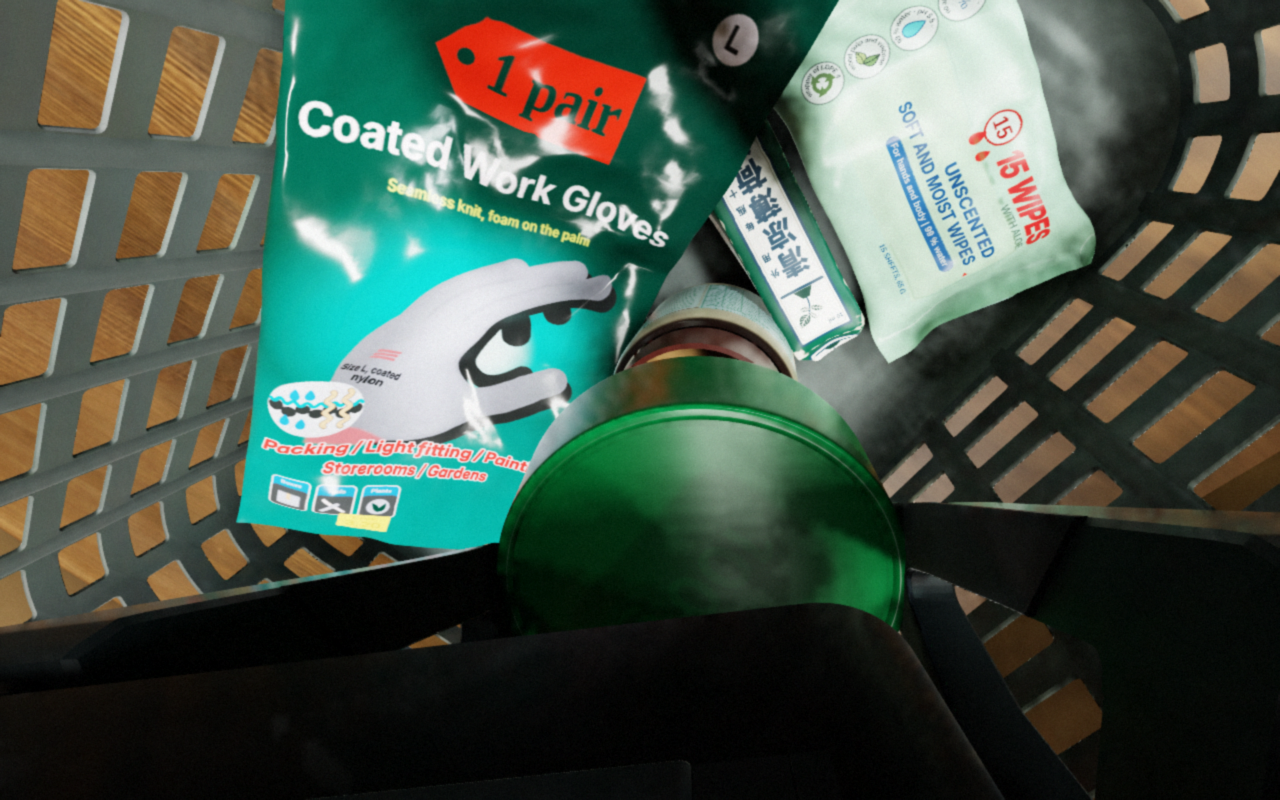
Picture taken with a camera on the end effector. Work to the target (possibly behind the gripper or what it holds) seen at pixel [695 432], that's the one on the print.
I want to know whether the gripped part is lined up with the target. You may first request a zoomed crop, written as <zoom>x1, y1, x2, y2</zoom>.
<zoom>240, 80, 960, 800</zoom>
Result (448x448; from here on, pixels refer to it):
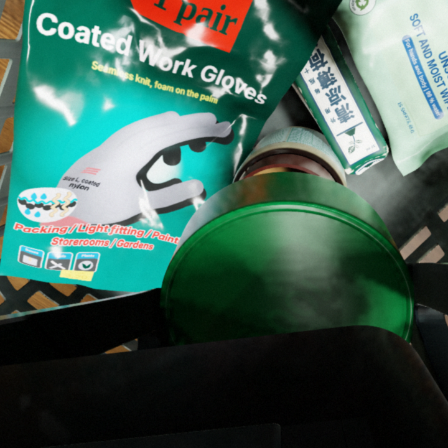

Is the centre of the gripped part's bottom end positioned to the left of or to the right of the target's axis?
right

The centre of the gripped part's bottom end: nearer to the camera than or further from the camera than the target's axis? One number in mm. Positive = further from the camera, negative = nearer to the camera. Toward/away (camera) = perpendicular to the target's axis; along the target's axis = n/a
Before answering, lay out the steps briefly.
Leading end at (283, 275), target at (283, 219)
Gap along the axis ≈ 76.6 mm
Pushed straight on, it lands at (299, 189)
Its miss has a component of 32.3 px nearer to the camera
Scale that way ≈ 1.84 px/mm
Offset = 32.3 / 1.84 = 17.6 mm
Final answer: -17.6

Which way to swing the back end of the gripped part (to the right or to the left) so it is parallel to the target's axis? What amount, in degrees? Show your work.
Leading end at (283, 275)
20 mm back along its center line: (285, 318)
If it were straight, that would be at (276, 317)
The difference has a component of 9.0 px to the right
At about 3.89 px/mm, that's 9.0 / 3.89 = 2.3 mm
Its back end leans asin(2.3 / 20) = 7° that way, so its leading end points to the left
Final answer: left, 7°
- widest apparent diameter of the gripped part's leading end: 220 px
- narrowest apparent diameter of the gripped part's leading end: 187 px
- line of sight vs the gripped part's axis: 33°
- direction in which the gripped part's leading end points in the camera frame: [0.07, -0.38, 0.92]
